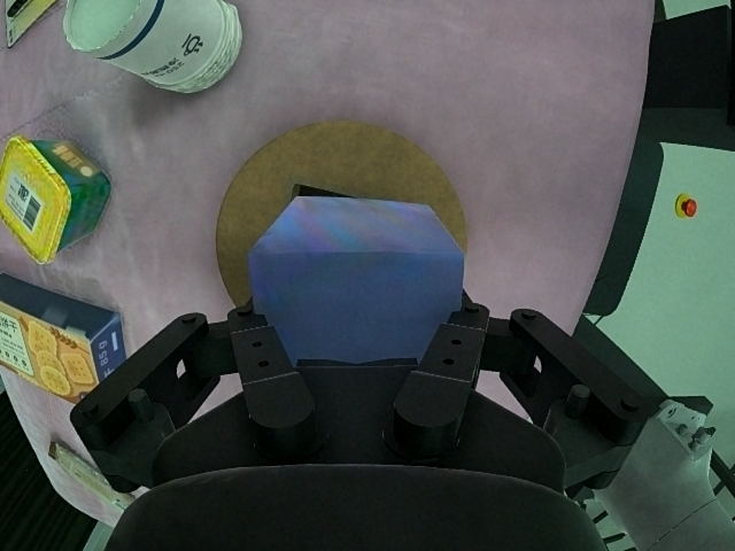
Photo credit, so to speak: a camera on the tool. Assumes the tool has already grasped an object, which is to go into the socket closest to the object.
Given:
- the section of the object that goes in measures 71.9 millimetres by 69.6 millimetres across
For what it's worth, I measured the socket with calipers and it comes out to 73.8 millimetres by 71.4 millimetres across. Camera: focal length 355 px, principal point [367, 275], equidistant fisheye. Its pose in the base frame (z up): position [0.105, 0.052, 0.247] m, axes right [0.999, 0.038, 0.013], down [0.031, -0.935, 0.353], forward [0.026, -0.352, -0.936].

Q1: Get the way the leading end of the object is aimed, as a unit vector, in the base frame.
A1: [0.00, 0.02, -1.00]
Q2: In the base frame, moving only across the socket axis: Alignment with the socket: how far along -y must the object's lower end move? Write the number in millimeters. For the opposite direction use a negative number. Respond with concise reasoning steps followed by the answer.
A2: Move right ≈ -13.3 mm, along [1.00, -0.09, 0.00]
Move to the far side ≈ 5.2 mm, along [-0.09, -1.00, 0.00]
y: -13.3 × -0.09 + 5.2 × -1.0 = -4.0 mm
=> +4.0
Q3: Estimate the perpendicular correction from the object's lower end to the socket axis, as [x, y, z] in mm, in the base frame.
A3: [-13.7, -4.1, 0.0]
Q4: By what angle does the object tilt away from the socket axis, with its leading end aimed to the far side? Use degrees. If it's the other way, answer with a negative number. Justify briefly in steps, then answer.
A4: If it were straight, the object would be seen about 19° from end-on
It's seen about 20° from end-on
Its tail end leans 20 - 19 = 1° to the far side, so its leading end points to the near side
=> -1
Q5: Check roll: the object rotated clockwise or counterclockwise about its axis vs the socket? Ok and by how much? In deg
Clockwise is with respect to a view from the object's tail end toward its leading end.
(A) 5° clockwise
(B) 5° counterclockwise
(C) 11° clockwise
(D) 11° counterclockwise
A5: D
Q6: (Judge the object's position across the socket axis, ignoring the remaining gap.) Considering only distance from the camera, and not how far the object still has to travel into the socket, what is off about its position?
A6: It is too close to the camera
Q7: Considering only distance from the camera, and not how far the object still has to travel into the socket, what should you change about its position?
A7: Move it farther from the camera
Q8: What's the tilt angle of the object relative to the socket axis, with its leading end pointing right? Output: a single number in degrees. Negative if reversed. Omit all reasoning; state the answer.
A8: 0
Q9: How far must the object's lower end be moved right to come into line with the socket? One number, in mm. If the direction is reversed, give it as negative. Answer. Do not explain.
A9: -13.3
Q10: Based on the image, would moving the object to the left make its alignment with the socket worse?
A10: No
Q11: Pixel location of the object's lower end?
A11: [361, 265]
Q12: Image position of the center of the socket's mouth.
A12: [339, 254]
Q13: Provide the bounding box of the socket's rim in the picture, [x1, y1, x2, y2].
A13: [274, 183, 411, 318]
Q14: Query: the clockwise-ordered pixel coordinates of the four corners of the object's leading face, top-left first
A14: [295, 195], [433, 201], [419, 327], [298, 323]
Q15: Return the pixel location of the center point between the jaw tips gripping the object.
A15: [359, 294]
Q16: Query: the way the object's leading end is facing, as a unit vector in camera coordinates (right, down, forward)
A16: [-0.01, -0.37, 0.93]
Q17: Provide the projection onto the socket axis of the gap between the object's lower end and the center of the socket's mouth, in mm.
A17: 31.7
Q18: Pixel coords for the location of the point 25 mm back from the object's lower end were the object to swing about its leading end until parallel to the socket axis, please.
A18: [361, 283]
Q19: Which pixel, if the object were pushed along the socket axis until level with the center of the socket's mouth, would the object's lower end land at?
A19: [361, 248]
